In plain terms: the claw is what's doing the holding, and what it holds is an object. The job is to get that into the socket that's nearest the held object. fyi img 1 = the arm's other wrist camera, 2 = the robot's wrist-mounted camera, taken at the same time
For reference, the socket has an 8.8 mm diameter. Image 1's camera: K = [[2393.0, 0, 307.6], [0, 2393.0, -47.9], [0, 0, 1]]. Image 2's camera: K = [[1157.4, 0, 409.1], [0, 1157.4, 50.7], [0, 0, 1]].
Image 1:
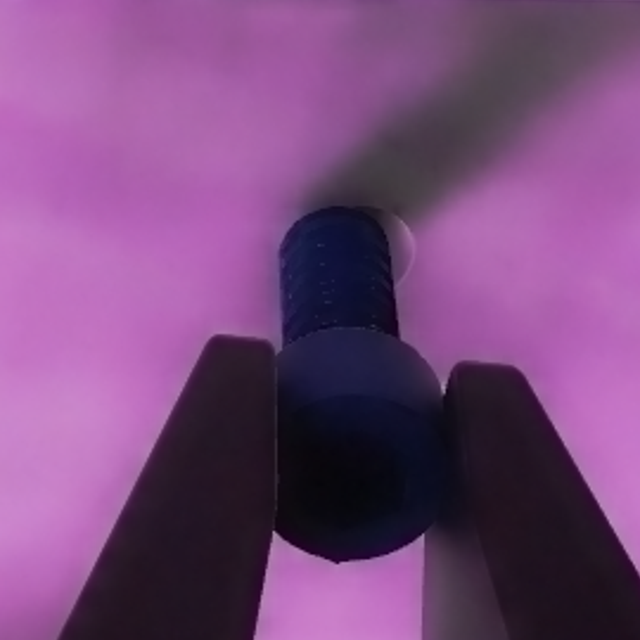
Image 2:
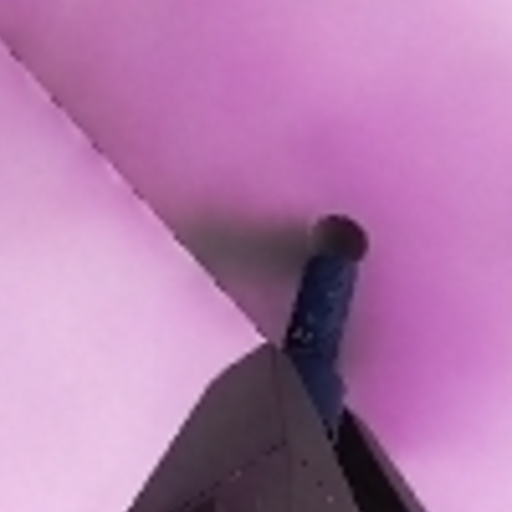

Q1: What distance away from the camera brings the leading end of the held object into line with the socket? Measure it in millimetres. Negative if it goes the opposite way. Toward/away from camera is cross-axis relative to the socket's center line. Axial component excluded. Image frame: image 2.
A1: -3.4
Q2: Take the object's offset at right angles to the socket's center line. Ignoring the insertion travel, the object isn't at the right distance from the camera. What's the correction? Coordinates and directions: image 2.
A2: Bring it closer to the camera.
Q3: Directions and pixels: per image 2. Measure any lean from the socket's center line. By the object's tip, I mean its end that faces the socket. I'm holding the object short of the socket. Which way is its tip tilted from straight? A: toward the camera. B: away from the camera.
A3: A
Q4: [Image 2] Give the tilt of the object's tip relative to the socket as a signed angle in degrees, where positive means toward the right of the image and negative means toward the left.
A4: -5°
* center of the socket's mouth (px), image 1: (353, 257)
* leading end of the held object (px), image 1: (334, 251)
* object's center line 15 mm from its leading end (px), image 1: (343, 365)
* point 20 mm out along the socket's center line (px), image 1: (419, 441)
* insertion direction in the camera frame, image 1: [-0.20, -0.50, 0.84]
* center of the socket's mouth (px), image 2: (338, 240)
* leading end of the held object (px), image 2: (331, 269)
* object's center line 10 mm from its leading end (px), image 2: (317, 322)
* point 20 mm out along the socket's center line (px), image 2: (303, 326)
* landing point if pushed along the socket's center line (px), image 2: (335, 259)
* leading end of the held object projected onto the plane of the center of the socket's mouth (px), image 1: (326, 229)
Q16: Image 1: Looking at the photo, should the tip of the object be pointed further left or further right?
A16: It should be pointed further left.
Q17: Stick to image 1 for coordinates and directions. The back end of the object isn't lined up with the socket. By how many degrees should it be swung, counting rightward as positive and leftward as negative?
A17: +7°
